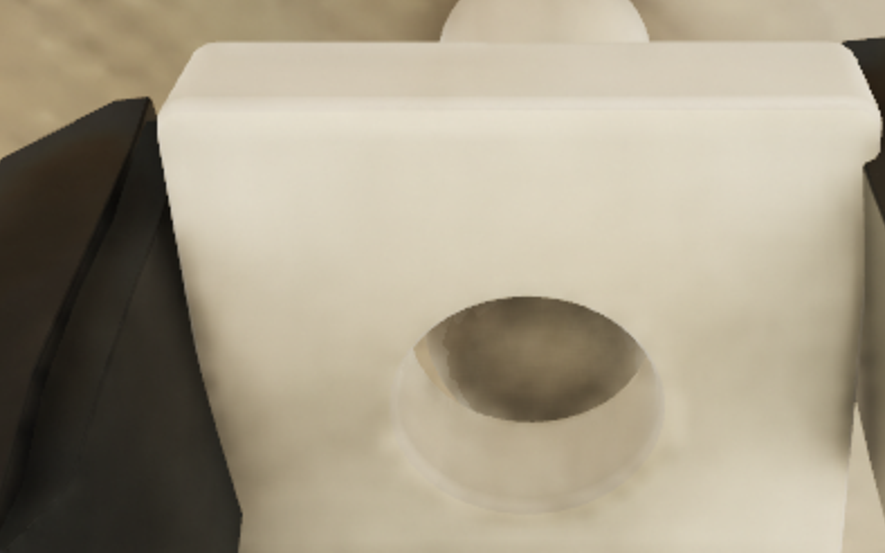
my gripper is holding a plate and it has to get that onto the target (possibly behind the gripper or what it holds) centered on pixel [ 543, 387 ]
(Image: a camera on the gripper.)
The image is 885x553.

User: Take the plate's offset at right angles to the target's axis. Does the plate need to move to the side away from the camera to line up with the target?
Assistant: Yes
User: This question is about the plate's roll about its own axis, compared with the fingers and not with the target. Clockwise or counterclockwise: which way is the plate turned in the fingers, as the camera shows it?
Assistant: clockwise
